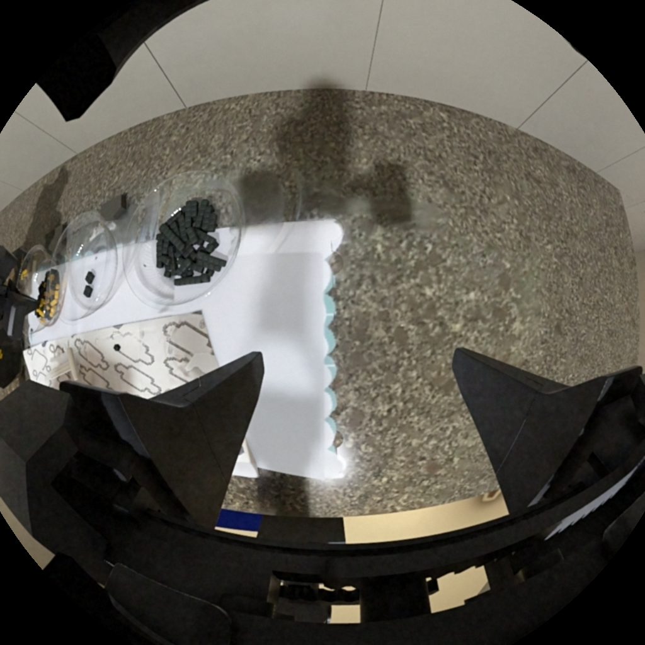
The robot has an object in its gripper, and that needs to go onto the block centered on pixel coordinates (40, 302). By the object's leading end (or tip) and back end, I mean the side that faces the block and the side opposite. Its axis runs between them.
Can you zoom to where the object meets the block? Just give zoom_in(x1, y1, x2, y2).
zoom_in(0, 250, 100, 350)
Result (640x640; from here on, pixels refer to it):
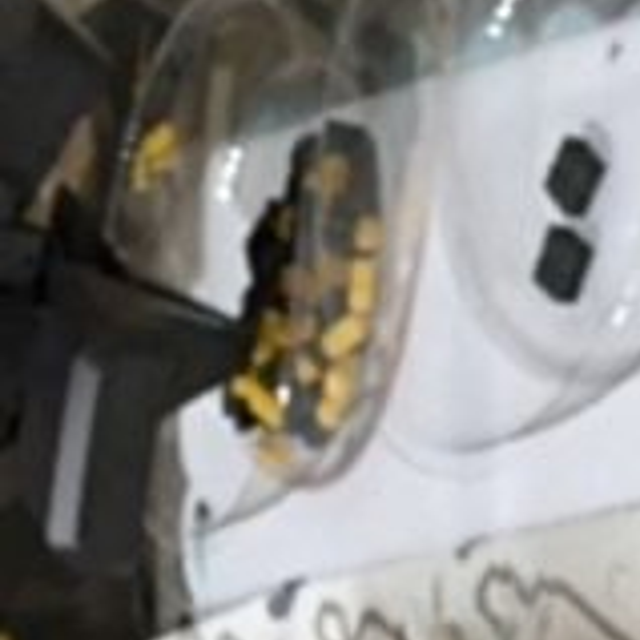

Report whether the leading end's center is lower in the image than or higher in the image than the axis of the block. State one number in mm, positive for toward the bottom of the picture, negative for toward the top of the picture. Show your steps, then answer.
Leading end at (252, 341), block at (258, 337)
Gap along the axis ≈ 5.0 mm
Pushed straight on, it lands at (264, 341)
Its miss has a component of 4.2 px toward the bottom of the picture
Scale that way ≈ 3.42 px/mm
Offset = 4.2 / 3.42 = 1.2 mm
Answer: 1.2

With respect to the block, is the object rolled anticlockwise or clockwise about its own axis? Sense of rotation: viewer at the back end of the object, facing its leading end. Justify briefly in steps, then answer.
Across its leading end, its midline runs from (242, 371) to (262, 310)
Matched to the block, that would run from (245, 377) to (259, 304)
So it's rolled about 17° clockwise
Answer: clockwise

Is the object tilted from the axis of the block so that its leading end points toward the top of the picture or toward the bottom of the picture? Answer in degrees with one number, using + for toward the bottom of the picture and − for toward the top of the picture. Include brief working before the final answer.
Leading end at (252, 341)
10 mm back along its center line: (226, 340)
If it were straight, that would be at (227, 339)
The difference has a component of 0.6 px toward the bottom of the picture
At about 3.5 px/mm, that's 0.6 / 3.5 = 0.2 mm
Its back end leans asin(0.2 / 10) = 1° that way, so its leading end points toward the top of the picture
Answer: -1
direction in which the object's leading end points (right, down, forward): [0.01, -0.02, 1.00]
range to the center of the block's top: 59.5 cm
